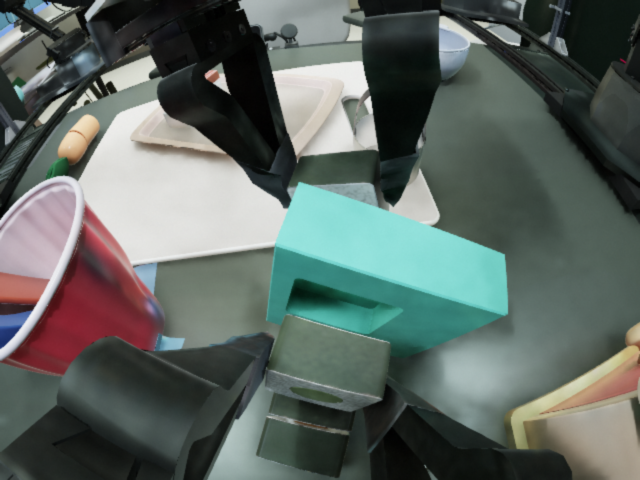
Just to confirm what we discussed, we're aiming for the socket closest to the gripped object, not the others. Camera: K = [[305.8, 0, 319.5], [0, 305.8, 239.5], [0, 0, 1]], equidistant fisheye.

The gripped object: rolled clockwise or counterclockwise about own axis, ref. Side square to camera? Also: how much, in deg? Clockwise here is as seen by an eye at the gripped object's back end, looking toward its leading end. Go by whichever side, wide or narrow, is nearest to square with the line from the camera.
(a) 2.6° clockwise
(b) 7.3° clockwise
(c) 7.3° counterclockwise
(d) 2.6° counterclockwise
b
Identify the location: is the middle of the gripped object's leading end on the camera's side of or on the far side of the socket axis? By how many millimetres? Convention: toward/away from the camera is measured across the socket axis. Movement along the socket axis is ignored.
0 mm
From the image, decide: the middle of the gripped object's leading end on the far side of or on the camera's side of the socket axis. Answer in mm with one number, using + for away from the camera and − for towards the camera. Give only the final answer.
0
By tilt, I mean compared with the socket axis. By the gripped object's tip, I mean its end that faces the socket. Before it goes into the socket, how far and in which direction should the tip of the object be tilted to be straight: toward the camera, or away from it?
7.2° toward the camera
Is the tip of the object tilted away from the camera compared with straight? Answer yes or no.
yes
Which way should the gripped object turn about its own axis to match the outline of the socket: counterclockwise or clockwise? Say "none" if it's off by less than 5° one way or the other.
none
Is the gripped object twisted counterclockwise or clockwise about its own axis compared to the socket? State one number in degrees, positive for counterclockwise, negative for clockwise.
2.4
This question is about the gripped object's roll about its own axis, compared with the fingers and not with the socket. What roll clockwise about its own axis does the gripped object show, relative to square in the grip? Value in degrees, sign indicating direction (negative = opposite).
-4.9
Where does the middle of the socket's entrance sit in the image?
[337, 311]
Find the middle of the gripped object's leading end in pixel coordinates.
[329, 342]
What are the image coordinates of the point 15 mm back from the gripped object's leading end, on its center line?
[320, 379]
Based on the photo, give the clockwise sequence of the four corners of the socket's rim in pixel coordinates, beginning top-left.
[295, 276], [405, 309], [367, 335], [285, 311]
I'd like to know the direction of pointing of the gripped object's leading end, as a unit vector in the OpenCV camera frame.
[0.23, -0.74, 0.63]
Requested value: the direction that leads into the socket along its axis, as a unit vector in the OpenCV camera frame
[0.24, -0.82, 0.53]
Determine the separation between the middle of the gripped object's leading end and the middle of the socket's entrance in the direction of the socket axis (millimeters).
13
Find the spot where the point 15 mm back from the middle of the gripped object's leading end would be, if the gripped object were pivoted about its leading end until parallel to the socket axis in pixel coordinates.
[319, 380]
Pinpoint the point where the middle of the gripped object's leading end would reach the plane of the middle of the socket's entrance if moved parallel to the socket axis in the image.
[336, 311]
